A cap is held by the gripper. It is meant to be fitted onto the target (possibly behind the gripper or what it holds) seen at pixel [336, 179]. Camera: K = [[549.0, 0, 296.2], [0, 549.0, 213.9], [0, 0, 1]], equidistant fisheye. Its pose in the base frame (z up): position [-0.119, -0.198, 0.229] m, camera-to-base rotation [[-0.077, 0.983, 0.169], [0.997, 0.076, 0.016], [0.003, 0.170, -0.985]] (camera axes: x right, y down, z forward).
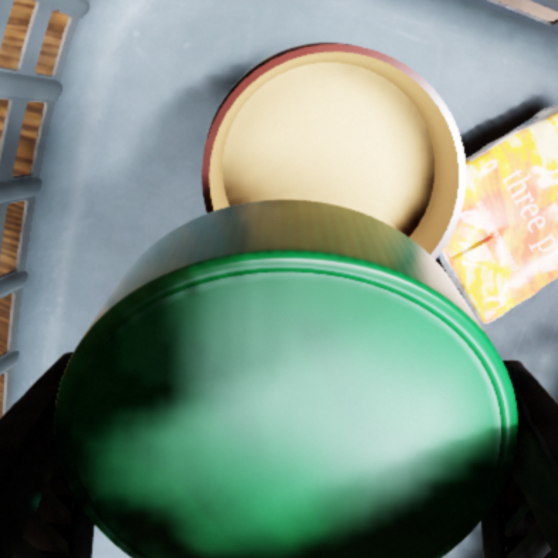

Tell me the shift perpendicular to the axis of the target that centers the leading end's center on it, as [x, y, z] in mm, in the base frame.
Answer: [-33.5, 8.0, 0.0]
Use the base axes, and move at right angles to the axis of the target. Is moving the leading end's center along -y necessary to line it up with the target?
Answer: No
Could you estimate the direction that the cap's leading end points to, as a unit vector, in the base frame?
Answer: [-0.10, -0.02, -1.00]
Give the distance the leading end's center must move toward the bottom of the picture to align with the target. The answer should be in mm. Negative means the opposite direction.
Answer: -33
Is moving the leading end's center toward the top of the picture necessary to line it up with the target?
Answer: Yes
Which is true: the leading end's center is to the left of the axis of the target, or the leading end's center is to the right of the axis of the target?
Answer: Left
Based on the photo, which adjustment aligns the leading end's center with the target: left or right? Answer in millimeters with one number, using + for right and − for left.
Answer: +11
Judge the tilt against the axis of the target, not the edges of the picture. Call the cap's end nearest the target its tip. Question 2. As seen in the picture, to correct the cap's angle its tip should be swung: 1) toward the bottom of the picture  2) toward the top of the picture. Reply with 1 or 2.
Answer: 1
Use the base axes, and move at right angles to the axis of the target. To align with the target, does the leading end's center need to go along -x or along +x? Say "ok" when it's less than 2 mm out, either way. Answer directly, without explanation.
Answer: -x
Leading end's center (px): [286, 388]
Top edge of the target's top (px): [336, 43]
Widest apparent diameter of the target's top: 266 px
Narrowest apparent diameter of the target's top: 259 px
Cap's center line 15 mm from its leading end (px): [286, 442]
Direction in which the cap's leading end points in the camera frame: [-0.02, -0.27, 0.96]
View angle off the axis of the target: 7°
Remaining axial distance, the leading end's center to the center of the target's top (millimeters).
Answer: Hard to tell when looking along the axis: roughly 23 to 36 mm. A side view would help.
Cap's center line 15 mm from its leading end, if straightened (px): [284, 434]
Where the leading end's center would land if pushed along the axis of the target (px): [288, 321]
